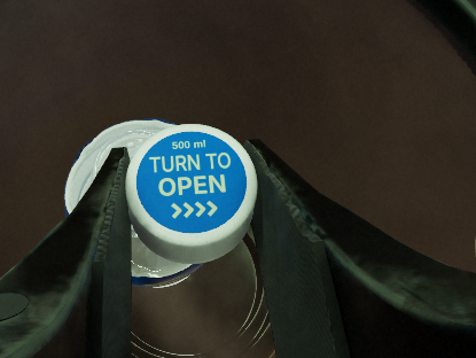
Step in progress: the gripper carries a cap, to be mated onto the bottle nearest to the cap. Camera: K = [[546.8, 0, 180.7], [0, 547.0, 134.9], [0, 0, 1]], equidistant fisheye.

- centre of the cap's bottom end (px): [190, 203]
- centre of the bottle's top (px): [137, 171]
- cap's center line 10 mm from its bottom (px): [191, 188]
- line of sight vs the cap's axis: 20.3°
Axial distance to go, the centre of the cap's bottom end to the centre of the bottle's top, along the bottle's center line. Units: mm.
Hard to tell from nearly end-on: roughly 4 to 21 mm. A look from the side would help.
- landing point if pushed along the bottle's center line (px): [189, 212]
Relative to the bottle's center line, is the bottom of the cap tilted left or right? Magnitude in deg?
right, 1.0°
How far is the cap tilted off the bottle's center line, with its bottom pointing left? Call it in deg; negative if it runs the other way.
-1.0
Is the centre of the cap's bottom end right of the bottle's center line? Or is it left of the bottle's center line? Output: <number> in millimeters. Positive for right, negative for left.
14
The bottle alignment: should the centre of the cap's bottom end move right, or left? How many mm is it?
left, 14 mm
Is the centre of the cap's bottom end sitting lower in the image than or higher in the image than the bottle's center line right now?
lower
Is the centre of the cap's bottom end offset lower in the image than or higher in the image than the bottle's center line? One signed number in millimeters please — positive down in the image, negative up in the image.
12
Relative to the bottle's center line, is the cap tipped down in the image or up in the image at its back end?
up
